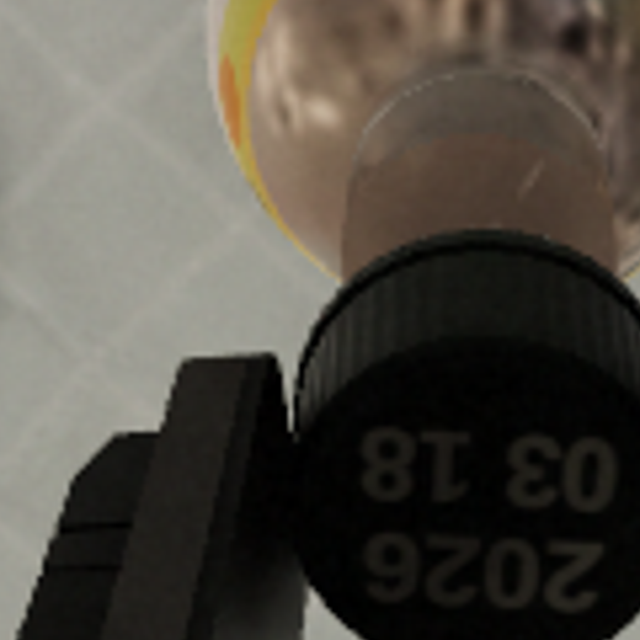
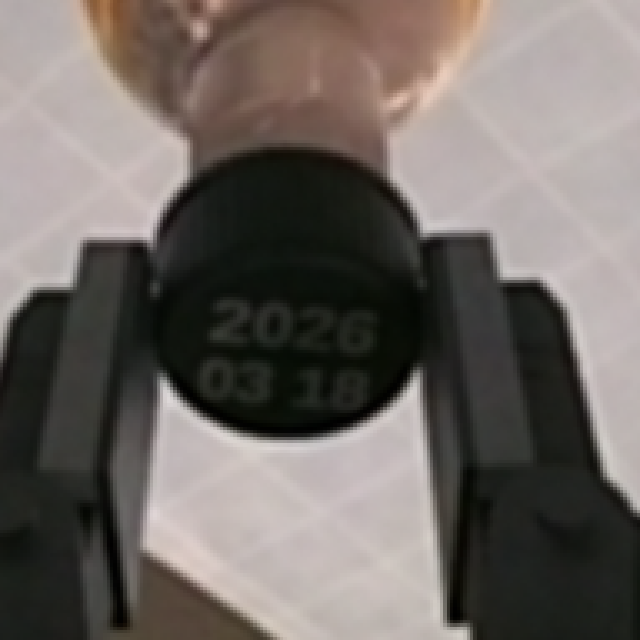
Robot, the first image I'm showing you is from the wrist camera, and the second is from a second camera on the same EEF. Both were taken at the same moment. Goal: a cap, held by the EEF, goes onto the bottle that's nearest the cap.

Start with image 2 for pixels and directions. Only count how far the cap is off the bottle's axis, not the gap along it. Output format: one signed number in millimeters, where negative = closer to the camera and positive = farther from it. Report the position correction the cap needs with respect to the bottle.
3.2

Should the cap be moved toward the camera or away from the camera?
away from the camera

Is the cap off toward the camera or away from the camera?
toward the camera
